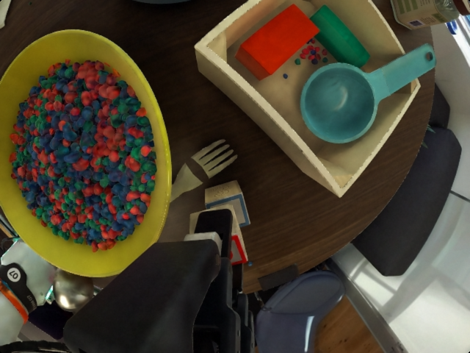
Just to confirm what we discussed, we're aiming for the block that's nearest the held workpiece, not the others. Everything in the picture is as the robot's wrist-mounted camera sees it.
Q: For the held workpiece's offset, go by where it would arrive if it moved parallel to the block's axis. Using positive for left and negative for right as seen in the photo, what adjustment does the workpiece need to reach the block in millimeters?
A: -9.8 mm
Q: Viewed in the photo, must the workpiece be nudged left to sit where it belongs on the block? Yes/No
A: No
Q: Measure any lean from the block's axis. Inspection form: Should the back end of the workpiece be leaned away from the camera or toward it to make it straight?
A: The back end should be leaned 12° toward the camera.
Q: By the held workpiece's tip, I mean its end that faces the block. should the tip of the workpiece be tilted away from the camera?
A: yes
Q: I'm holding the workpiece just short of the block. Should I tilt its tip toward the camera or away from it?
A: Away from the camera.
